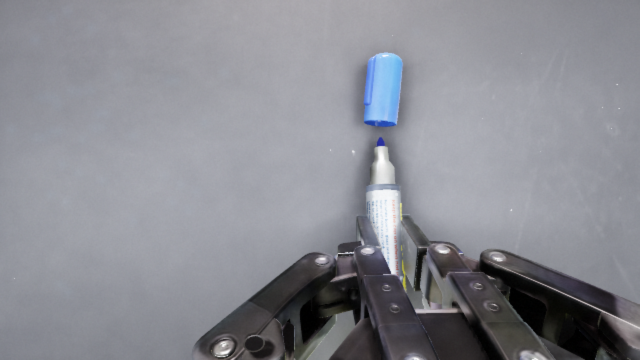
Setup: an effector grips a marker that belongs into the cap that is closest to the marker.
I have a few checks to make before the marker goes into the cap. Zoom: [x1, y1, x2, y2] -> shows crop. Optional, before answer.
[340, 100, 440, 200]
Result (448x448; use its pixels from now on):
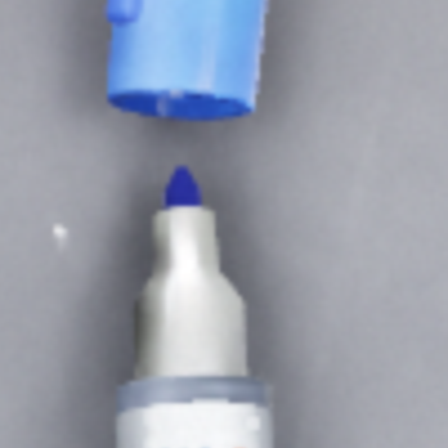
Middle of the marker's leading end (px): (181, 166)
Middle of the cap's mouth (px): (179, 106)
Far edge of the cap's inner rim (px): (178, 116)
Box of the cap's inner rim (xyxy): [124, 94, 235, 116]
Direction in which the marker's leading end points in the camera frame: [-0.01, -0.98, 0.21]
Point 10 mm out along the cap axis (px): (171, 189)
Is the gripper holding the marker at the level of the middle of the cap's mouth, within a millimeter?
No
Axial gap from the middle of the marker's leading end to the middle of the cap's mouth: 7.0 mm
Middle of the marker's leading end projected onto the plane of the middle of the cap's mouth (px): (186, 109)
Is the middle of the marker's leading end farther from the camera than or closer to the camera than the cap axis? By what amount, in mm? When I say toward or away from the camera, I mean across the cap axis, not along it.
Hard to tell from this view: somewhere between 6.0 mm closer and 6.0 mm farther. A closer look or another angle would help.
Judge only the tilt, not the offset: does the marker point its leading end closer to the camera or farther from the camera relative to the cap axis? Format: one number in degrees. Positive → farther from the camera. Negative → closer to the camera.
+11
